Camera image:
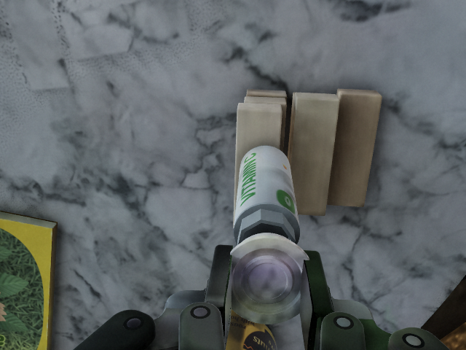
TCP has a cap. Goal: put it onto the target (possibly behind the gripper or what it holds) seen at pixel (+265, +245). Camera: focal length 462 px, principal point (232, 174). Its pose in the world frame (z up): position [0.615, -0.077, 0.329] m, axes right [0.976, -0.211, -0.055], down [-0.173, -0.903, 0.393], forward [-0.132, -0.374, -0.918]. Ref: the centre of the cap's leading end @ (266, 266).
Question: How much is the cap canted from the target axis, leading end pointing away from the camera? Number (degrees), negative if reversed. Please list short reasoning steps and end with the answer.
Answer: Leading end at (266, 266)
10 mm back along its center line: (267, 278)
If it were straight, that would be at (267, 281)
The difference has a component of 3.4 px closer to the camera
At about 2.24 px/mm, that's 3.4 / 2.24 = 1.5 mm
Its tail end leans asin(1.5 / 10) = 9° that way, so its leading end points farther from the camera
Final answer: 9
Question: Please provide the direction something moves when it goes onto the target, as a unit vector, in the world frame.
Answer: [0.00, 0.00, -1.00]
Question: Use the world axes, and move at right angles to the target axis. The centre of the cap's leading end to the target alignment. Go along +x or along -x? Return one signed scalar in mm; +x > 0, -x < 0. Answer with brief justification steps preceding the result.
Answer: Move right ≈ -0.2 mm, along [0.99, -0.17, 0.00]
Move farther from the camera ≈ -5.2 mm, along [-0.17, -0.99, 0.00]
x: -0.2 × 0.99 + -5.2 × -0.17 = 0.7 mm
Final answer: 0.7
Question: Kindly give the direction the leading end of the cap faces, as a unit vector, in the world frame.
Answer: [-0.04, -0.15, -0.99]
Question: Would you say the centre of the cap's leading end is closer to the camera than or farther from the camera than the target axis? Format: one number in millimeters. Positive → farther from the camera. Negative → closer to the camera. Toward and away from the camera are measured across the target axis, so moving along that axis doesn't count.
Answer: 5.2
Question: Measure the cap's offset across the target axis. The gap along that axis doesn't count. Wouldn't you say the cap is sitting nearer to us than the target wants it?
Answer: No
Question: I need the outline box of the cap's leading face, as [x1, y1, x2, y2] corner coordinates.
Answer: [230, 232, 303, 299]
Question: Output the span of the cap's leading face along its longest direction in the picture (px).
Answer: 73
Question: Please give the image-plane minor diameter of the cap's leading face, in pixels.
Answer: 67
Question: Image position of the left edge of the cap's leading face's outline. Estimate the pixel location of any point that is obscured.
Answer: (230, 266)
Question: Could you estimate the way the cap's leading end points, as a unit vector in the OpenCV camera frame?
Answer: [0.05, -0.25, 0.97]
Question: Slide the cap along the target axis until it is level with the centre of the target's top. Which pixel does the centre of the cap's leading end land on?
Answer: (266, 256)
